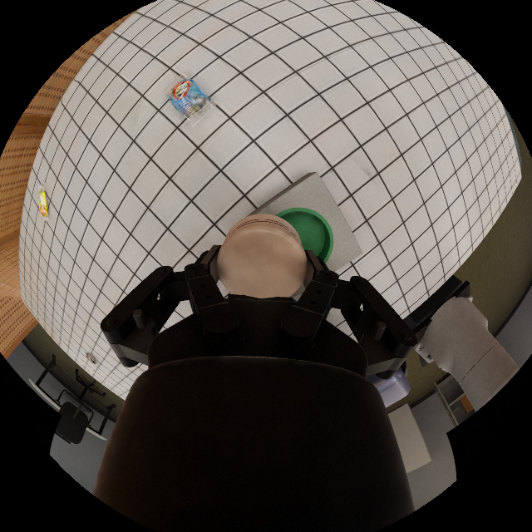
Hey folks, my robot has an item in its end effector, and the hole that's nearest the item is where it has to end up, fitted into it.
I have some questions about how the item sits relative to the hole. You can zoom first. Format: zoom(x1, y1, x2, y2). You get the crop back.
zoom(140, 130, 390, 380)
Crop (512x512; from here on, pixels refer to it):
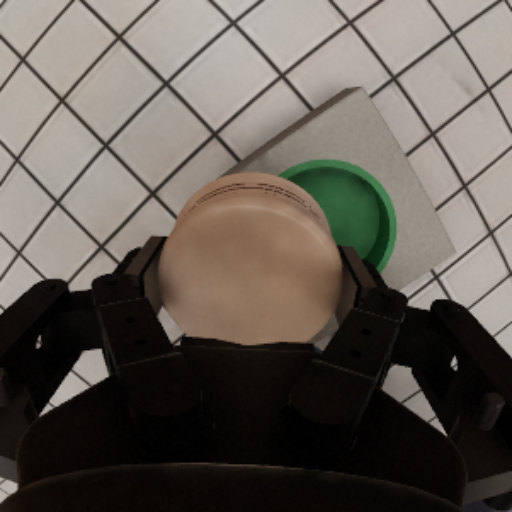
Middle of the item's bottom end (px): [251, 249]
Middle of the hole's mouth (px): [324, 235]
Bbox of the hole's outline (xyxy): [255, 167, 389, 296]
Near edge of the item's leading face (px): [228, 174]
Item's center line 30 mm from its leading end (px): [249, 289]
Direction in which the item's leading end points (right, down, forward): [0.01, -0.52, 0.85]
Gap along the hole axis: 30 mm
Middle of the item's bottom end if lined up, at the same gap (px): [336, 259]
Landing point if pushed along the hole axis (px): [251, 226]
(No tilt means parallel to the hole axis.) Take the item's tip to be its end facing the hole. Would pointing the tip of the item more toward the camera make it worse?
Yes
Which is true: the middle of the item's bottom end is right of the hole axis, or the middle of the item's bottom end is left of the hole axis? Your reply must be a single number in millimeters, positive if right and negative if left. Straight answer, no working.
-32
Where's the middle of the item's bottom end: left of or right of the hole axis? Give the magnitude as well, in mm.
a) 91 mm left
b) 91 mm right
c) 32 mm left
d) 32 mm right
c
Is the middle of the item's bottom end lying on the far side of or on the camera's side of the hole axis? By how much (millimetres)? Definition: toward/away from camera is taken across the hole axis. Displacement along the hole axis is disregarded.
Camera's side, 13 mm
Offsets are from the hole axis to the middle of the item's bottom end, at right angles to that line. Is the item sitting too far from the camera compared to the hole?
No
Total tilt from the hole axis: 6°
